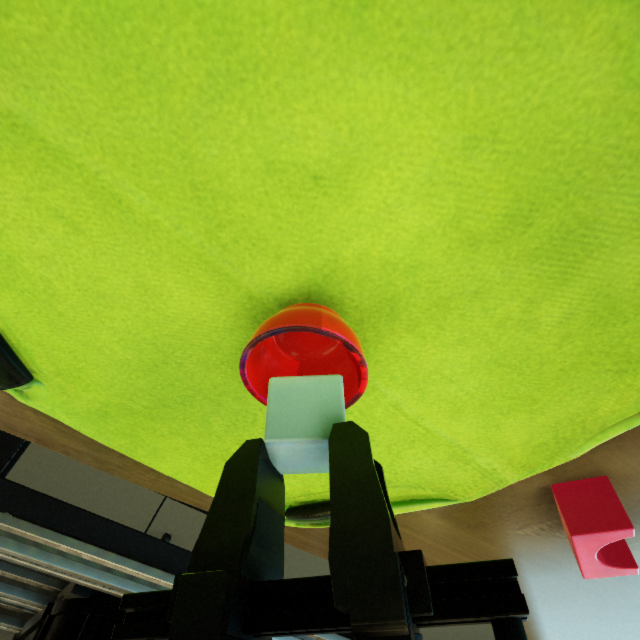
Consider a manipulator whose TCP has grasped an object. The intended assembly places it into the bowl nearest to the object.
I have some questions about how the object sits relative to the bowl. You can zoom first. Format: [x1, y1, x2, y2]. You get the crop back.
[180, 290, 430, 540]
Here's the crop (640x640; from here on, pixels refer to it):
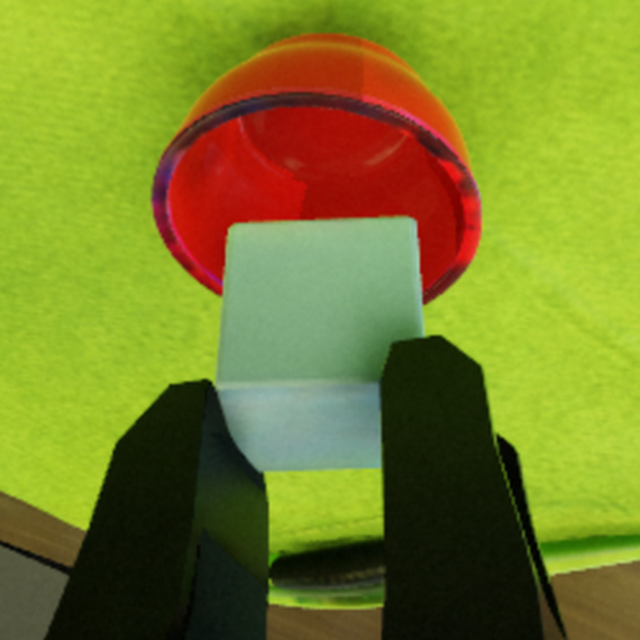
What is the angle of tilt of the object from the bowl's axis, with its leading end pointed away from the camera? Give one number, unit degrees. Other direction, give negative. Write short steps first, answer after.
If it were straight, the object would be seen about 49° from end-on
It's seen about 56° from end-on
Its back end leans 56 - 49 = 7° farther from the camera, so its leading end points closer to the camera
=> -7
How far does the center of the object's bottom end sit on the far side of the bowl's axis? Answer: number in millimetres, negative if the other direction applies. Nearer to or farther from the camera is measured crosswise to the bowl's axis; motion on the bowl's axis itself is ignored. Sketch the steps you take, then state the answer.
Leading end at (327, 267), bowl at (315, 222)
Gap along the axis ≈ 7.8 mm
Pushed straight in, it lands at (332, 225)
Its miss has a component of 0.7 px farther from the camera
Scale that way ≈ 4.86 px/mm
Offset = 0.7 / 4.86 = 0.1 mm
=> +0.1
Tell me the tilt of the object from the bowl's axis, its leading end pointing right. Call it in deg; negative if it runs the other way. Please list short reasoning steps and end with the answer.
Leading end at (327, 267)
20 mm back along its center line: (326, 404)
If it were straight, that would be at (311, 392)
The difference has a component of 17.4 px right
At about 8.16 px/mm, that's 17.4 / 8.16 = 2.1 mm
Its back end leans asin(2.1 / 20) = 6° that way, so its leading end points left
=> -6
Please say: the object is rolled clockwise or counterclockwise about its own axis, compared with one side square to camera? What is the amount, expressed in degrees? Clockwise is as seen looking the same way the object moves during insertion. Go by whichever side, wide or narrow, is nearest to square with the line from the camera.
4° counterclockwise
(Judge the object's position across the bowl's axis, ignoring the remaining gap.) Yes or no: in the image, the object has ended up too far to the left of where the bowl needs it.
No
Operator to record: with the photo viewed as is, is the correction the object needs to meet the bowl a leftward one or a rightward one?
Leftward
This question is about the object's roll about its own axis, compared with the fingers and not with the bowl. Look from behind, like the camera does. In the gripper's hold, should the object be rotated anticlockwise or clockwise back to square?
It should be rotated anticlockwise by 14 degrees.
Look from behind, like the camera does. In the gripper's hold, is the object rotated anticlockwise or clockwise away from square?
It's rotated clockwise by 14 degrees.
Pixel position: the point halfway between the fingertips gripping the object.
(321, 392)
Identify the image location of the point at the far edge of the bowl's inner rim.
(303, 316)
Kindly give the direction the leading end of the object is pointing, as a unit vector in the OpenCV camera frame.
[-0.02, -0.72, 0.69]
